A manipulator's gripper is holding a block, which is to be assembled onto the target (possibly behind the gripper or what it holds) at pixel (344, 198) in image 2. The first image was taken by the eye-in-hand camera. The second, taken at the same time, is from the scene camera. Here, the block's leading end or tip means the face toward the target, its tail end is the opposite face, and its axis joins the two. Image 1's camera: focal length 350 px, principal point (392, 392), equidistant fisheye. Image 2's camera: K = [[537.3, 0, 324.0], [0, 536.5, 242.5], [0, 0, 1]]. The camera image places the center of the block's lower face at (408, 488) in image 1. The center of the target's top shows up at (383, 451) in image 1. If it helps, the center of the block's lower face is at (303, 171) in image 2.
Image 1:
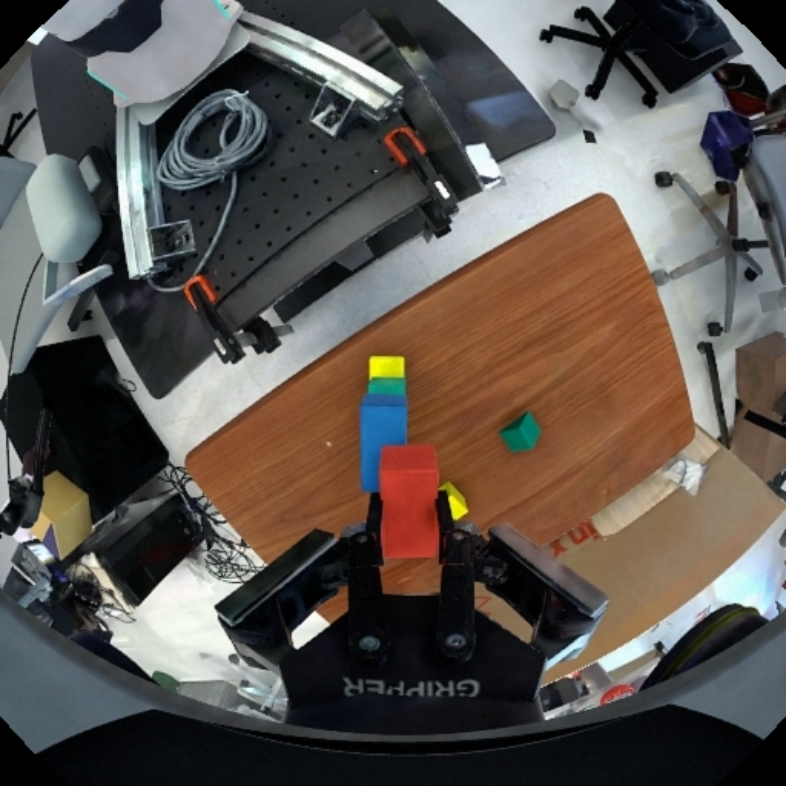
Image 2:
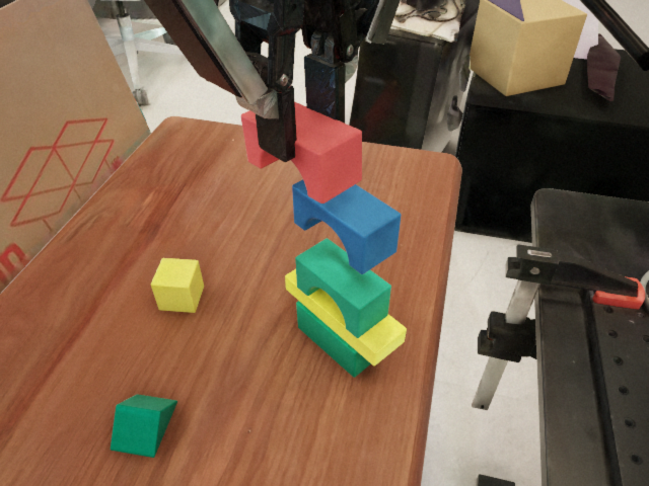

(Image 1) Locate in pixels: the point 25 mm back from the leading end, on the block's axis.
(409, 514)
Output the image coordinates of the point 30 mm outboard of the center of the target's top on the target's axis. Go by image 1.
(380, 474)
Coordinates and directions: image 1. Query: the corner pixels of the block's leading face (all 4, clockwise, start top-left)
(381, 444), (434, 443), (431, 526), (386, 526)
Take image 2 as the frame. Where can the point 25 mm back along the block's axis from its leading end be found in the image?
(299, 129)
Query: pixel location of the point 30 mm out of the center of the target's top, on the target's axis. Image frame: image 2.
(346, 152)
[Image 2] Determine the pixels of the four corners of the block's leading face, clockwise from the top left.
(247, 162), (287, 142), (363, 180), (322, 205)
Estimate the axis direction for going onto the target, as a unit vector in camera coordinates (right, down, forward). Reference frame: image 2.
[0.00, 0.73, 0.68]
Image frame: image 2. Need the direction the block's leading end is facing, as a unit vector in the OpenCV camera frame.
[0.04, 0.76, 0.65]
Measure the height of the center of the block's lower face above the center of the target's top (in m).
0.0177 m
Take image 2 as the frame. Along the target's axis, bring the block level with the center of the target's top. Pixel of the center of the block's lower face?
(304, 197)
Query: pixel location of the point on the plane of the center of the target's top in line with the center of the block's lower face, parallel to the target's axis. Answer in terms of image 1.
(408, 474)
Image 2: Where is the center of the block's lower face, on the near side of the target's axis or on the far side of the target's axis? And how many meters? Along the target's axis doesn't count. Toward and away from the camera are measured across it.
far side, 0.0011 m
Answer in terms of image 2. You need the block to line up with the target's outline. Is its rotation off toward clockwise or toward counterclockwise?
It's off toward counterclockwise.
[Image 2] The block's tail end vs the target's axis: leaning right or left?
left
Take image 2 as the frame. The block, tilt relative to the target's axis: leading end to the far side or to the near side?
near side
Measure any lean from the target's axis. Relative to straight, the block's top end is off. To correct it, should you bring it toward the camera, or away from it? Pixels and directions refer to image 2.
toward
